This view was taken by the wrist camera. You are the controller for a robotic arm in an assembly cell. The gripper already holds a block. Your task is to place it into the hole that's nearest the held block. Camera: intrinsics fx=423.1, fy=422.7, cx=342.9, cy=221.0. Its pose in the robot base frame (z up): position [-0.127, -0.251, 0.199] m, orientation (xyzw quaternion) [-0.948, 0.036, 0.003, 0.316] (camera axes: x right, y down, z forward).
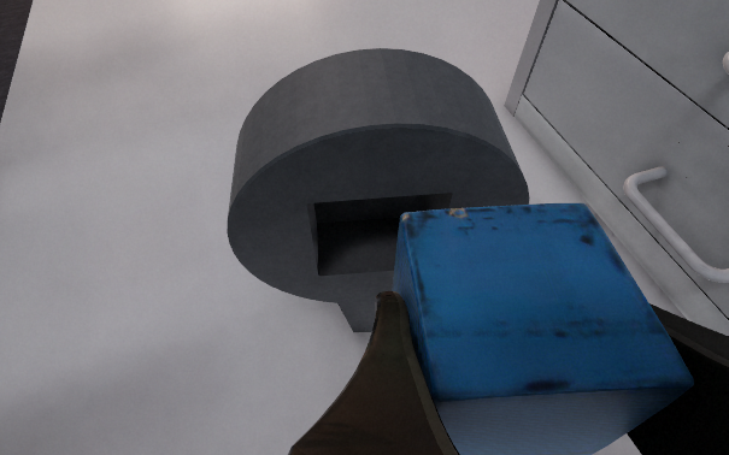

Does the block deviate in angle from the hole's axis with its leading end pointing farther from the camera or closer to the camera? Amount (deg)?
6° farther

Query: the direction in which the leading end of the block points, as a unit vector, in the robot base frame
[0.02, 0.99, -0.10]

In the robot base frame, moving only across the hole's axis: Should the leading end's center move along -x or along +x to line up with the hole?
-x

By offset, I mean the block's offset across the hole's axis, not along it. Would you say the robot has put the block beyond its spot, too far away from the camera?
No

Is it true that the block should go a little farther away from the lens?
Yes

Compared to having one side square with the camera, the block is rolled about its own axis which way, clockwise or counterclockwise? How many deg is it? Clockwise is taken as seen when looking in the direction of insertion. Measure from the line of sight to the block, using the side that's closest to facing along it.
21° clockwise

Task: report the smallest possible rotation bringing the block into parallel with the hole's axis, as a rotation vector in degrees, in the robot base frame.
[6, 0, 1]

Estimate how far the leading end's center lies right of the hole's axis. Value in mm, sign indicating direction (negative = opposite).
31.2

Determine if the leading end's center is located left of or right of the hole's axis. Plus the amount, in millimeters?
31.2 mm right

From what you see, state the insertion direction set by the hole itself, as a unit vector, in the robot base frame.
[0.00, 1.00, 0.00]

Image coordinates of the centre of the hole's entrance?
[377, 239]

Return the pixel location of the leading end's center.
[474, 261]

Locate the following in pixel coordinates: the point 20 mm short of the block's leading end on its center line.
[493, 319]

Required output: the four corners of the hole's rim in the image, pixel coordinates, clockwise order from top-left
[306, 203], [453, 192], [433, 267], [318, 276]

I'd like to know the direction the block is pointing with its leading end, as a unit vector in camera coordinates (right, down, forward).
[-0.05, -0.73, 0.68]

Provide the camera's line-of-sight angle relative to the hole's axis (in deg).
56

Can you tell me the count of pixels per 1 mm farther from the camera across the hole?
1.4

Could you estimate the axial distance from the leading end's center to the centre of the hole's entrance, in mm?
29.6

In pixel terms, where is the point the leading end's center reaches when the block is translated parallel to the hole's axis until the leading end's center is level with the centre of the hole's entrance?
[453, 190]

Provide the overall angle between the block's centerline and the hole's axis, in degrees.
6
